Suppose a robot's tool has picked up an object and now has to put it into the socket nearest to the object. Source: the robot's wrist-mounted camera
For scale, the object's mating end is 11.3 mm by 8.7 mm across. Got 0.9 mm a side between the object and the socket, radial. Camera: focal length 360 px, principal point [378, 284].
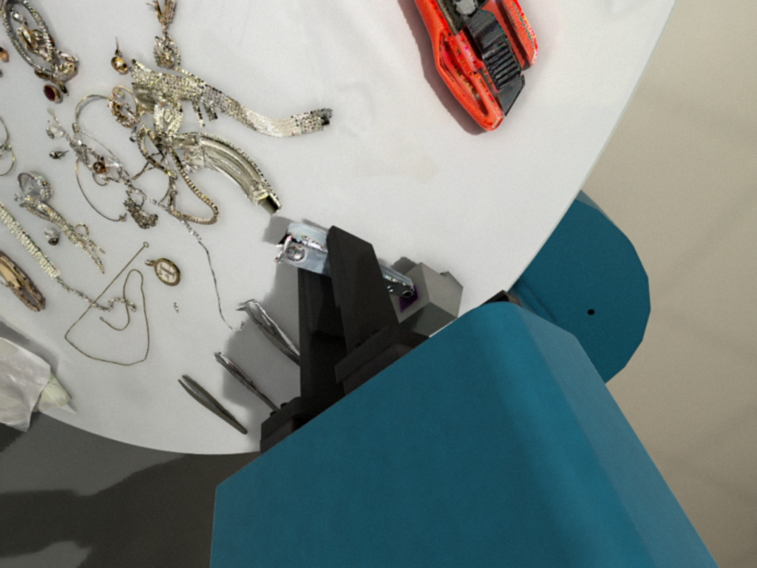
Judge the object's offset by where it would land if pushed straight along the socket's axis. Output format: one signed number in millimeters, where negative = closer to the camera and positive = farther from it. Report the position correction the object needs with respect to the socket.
2.3
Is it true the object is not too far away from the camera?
Yes
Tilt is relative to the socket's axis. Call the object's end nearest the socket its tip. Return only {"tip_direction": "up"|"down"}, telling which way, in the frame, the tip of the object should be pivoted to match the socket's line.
{"tip_direction": "down"}
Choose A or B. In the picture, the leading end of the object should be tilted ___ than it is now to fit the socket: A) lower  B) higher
A
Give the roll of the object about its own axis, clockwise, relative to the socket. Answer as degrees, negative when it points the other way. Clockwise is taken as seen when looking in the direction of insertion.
4
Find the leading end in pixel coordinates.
[411, 290]
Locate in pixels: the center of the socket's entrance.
[408, 298]
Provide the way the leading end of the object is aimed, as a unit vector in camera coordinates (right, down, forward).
[0.78, 0.32, 0.54]
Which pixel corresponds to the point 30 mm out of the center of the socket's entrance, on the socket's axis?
[368, 275]
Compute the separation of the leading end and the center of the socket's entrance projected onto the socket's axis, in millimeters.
2.5 mm
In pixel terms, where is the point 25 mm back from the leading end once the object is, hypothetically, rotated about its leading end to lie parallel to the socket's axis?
[377, 271]
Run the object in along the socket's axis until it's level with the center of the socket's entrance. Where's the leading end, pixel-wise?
[414, 292]
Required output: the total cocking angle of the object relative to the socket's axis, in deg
6°
